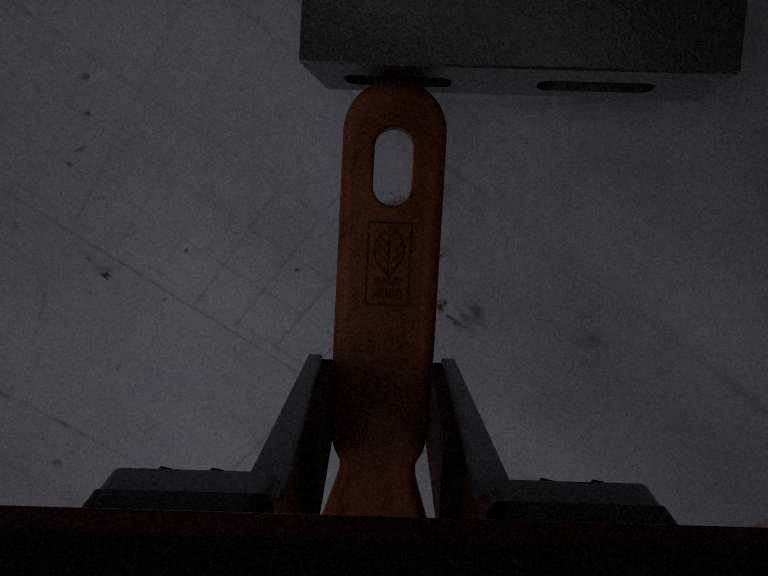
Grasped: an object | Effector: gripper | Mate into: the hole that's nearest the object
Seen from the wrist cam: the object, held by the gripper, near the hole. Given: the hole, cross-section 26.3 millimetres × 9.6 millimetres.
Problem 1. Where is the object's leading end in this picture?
x=397, y=80
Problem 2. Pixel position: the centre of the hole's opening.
x=397, y=81
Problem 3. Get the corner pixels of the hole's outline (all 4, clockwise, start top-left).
x=340, y=74, x=450, y=77, x=452, y=87, x=349, y=84
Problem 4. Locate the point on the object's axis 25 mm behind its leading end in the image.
x=392, y=185
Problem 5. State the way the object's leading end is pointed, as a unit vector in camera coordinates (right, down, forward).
[0.05, -0.99, -0.11]
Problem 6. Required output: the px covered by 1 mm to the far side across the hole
1.0
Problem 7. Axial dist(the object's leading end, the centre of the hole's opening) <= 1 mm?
Yes
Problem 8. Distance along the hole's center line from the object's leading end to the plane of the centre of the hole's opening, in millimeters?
0.2 mm
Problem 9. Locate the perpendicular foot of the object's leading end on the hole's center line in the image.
x=397, y=82
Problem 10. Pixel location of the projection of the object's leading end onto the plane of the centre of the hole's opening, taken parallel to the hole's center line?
x=397, y=79
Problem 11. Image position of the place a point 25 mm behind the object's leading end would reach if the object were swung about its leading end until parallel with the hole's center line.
x=390, y=184
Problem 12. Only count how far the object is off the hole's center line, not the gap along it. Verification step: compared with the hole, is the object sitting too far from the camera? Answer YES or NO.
NO
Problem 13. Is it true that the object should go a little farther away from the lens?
Yes
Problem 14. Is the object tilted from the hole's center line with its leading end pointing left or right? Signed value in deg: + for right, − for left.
-1
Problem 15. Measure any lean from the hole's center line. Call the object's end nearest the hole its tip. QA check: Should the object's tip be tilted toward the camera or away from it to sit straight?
The tip should be tilted 2° away from the camera.
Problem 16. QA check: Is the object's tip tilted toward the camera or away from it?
The tip is tilted 2° toward the camera.
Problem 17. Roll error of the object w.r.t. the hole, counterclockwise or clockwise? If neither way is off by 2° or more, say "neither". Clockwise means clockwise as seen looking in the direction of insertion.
Clockwise
